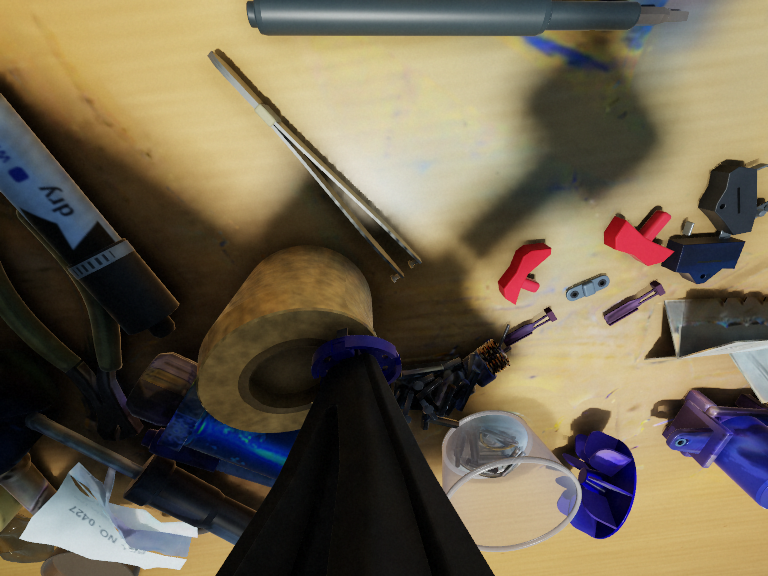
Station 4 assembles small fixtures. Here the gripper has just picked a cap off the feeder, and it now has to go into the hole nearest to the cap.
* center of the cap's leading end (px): (356, 347)
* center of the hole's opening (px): (297, 378)
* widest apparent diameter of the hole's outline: 96 px
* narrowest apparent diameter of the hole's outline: 59 px
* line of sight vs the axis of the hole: 50.6°
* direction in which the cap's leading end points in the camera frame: [-0.07, -0.72, 0.69]
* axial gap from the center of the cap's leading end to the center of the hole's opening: 2 mm
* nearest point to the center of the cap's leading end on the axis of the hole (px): (298, 382)
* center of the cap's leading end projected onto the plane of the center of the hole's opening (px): (354, 343)

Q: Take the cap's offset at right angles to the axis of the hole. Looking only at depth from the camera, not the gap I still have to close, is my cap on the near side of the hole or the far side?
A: It's on the near side.

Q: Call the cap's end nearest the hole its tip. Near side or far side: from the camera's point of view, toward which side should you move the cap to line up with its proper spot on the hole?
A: Far side

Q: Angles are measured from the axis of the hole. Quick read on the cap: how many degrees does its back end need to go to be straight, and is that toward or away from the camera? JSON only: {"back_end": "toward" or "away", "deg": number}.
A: {"back_end": "toward", "deg": 7.4}

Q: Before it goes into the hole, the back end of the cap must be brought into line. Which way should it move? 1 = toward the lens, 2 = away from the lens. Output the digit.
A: 1

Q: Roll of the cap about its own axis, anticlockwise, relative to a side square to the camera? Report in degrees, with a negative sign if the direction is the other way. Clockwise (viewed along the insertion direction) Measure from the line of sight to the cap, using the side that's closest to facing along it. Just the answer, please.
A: 22.4

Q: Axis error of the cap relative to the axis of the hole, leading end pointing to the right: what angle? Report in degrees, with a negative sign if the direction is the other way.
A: 15.3
